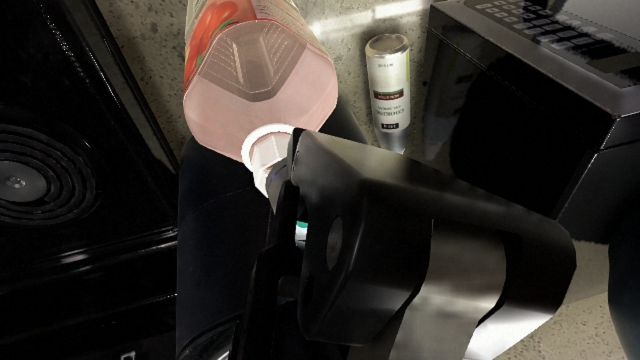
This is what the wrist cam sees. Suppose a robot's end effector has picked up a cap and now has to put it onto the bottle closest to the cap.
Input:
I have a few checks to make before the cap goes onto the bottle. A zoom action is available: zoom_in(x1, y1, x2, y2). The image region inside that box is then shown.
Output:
zoom_in(210, 80, 360, 230)
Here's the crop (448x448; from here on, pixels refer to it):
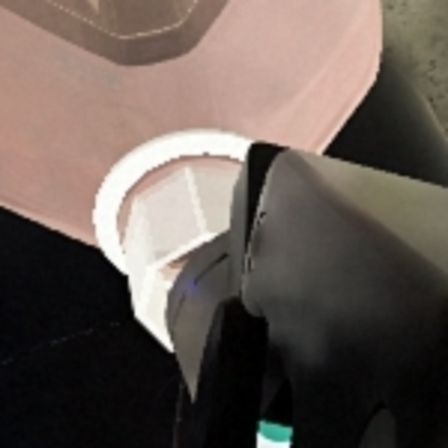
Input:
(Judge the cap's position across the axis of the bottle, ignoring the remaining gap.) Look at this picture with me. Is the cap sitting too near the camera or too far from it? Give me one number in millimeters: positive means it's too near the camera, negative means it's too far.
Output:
+5.3 mm
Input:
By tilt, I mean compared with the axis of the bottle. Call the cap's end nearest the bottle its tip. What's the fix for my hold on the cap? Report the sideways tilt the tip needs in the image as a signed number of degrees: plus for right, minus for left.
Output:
5°
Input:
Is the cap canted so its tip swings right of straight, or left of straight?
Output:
Left
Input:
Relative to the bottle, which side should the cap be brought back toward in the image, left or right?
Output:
Left
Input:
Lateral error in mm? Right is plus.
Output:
7.8 mm
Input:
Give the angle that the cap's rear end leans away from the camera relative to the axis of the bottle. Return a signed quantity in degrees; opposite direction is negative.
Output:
3
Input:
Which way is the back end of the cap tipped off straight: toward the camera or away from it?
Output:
The back end is tipped away from the camera.
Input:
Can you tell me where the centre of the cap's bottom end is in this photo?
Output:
[274, 296]
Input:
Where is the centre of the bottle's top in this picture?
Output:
[218, 297]
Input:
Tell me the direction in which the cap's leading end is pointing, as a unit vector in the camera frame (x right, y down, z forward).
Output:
[-0.34, -0.66, 0.67]
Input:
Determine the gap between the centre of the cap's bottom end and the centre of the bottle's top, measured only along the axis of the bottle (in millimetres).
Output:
8.8
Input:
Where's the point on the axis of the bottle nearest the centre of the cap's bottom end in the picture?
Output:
[228, 337]
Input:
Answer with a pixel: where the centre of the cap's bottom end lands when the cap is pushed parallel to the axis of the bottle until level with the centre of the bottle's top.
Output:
[261, 257]
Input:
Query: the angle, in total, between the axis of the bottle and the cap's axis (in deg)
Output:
6
